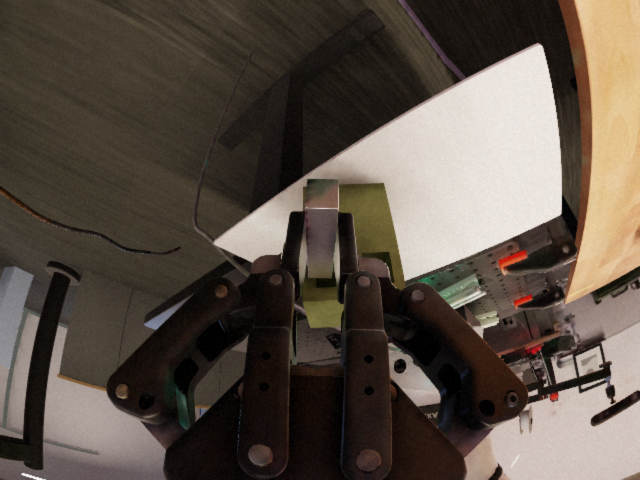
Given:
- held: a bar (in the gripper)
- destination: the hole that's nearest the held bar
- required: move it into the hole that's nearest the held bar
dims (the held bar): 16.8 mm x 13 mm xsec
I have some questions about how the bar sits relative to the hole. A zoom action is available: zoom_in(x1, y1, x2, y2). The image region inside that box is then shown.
zoom_in(290, 190, 430, 330)
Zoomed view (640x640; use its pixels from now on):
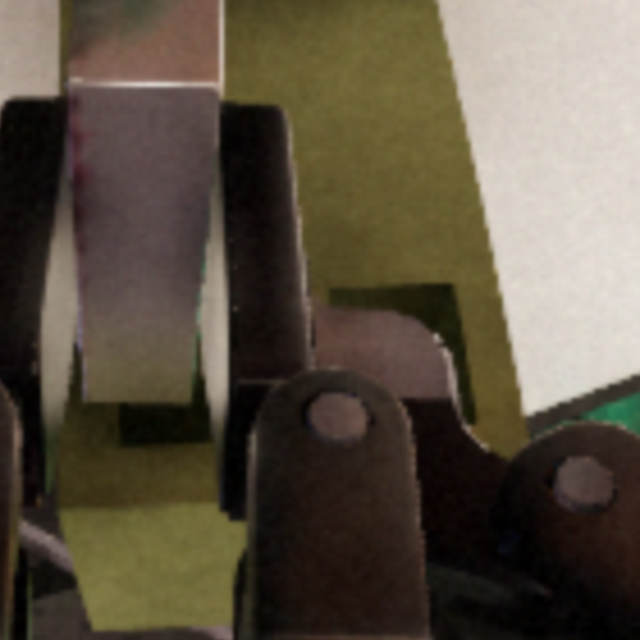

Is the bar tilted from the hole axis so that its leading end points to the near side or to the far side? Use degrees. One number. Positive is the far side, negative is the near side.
-1

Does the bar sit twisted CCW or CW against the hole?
It sits twisted 4° CW.

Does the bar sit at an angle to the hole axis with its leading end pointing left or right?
left

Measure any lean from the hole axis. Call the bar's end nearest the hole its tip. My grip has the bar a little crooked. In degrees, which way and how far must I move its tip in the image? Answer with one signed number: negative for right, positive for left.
-3°

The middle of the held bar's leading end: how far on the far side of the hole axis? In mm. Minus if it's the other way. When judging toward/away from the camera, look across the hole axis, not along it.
1.9
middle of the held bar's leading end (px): x=139, y=344
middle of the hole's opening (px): x=173, y=368
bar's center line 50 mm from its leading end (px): x=144, y=75
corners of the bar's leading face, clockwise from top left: x=90, y=285, x=193, y=288, x=191, y=407, x=82, y=403
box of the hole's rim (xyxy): [104, 293, 246, 447]
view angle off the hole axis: 27°
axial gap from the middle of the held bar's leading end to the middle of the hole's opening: 3.5 mm
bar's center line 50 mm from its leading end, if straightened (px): x=112, y=82
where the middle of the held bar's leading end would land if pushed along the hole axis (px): x=140, y=357
